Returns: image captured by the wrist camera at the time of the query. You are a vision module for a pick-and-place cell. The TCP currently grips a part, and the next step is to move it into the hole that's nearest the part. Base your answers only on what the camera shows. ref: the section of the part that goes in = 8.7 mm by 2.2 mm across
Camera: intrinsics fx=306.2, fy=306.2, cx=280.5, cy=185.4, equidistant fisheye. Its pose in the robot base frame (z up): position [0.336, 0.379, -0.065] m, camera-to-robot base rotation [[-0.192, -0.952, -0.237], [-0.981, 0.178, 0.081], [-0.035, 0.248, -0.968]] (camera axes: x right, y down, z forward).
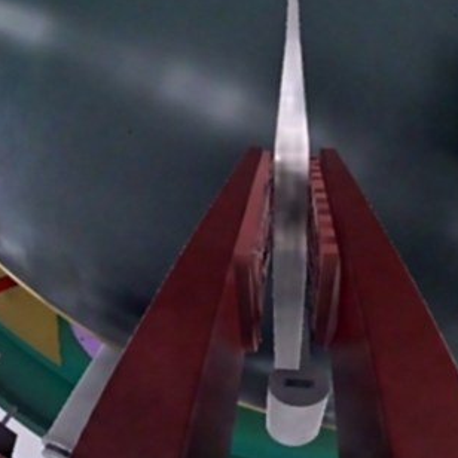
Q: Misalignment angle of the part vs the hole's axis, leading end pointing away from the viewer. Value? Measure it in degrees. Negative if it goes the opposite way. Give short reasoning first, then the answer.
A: If it were straight, the part would be seen about 42° from end-on
It's seen about 40° from end-on
Its back end leans 42 - 40 = 2° toward the viewer, so its leading end points away from the viewer
=> 2
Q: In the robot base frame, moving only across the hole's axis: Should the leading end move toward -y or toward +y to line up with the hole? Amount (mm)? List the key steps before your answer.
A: Move to the right ≈ 5.2 mm, along [-0.24, -0.97, 0.08]
Move away from the viewer ≈ 2.9 mm, along [-0.02, -0.08, -1.00]
y: 5.2 × -0.97 + 2.9 × -0.08 = -5.3 mm
=> 5.3 mm -y
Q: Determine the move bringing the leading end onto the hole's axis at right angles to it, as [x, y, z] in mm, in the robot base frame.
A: [-1.3, -5.3, -2.5]
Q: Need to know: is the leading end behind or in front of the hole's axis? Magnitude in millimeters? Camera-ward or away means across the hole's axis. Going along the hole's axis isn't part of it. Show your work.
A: Leading end at (286, 366), hole at (299, 383)
Gap along the axis ≈ 12.6 mm
Pushed straight in, it lands at (284, 387)
Its miss has a component of 5.6 px toward the viewer
Scale that way ≈ 1.92 px/mm
Offset = 5.6 / 1.92 = 2.9 mm
=> 2.9 mm in front
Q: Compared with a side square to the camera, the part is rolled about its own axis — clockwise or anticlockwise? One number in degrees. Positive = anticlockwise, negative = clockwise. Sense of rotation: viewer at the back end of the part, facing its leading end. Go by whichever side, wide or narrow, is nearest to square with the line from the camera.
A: -1
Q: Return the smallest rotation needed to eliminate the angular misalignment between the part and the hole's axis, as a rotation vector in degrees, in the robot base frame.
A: [0, 2, -2]
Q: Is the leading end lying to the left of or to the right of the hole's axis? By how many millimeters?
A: 5.2 mm left
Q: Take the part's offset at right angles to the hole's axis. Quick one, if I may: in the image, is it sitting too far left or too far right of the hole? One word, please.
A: left
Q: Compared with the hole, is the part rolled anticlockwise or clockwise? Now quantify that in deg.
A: 1° anticlockwise
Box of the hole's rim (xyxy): [285, 378, 312, 387]
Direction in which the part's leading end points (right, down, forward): [-0.02, 0.96, 0.28]
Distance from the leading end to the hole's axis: 6.0 mm
